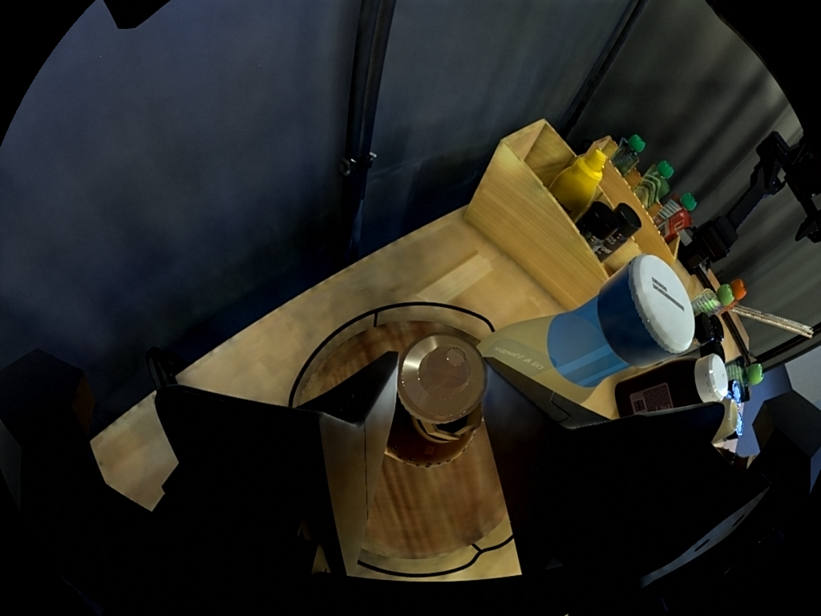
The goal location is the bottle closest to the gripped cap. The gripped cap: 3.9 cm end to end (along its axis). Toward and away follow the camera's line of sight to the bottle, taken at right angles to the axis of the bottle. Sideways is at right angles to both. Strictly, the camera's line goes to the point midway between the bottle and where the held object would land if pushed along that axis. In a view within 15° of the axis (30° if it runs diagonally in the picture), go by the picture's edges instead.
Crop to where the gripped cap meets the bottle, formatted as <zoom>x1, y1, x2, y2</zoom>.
<zoom>360, 290, 570, 500</zoom>
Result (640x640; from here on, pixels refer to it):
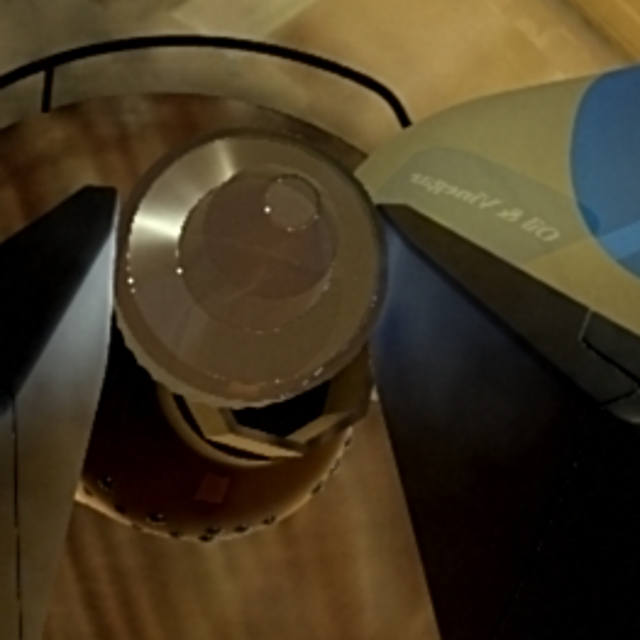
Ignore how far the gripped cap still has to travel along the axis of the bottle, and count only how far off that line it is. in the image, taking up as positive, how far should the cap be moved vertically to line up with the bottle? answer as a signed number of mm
-11.1 mm
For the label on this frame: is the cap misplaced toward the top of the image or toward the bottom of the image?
Top
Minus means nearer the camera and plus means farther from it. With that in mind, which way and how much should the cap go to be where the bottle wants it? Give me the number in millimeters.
+3.1 mm
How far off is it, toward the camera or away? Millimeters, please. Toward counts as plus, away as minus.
+3.1 mm
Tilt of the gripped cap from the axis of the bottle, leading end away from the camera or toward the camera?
away
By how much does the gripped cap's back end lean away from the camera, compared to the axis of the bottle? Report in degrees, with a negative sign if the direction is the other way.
-9
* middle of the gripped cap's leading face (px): [236, 284]
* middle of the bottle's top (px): [291, 355]
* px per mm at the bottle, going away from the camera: 7.6
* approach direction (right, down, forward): [-0.19, 0.42, 0.89]
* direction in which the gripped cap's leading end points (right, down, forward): [-0.03, 0.41, 0.91]
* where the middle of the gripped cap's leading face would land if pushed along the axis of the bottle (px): [229, 288]
